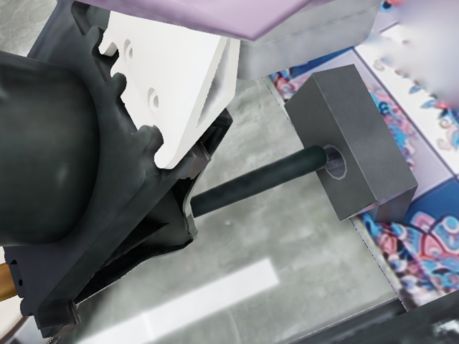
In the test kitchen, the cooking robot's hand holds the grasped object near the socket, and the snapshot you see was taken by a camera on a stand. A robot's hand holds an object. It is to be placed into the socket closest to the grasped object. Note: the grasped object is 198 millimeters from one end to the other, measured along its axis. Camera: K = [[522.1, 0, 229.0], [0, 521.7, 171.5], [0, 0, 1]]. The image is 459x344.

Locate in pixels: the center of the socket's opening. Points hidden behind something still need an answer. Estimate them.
(333, 162)
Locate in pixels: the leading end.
(323, 153)
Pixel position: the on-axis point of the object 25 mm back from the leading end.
(283, 170)
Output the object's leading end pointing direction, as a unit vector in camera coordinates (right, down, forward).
[0.88, -0.34, 0.34]
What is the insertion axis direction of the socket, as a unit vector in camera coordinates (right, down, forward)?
[0.85, -0.26, 0.46]
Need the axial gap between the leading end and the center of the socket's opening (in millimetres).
1.9
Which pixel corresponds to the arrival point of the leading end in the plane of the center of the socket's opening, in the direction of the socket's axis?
(326, 153)
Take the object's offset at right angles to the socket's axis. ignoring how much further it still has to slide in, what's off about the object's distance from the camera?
it's too far
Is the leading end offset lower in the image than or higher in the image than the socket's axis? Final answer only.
Higher
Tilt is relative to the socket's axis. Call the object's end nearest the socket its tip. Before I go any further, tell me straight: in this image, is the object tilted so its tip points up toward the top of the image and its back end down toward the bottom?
Yes
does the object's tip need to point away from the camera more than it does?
yes
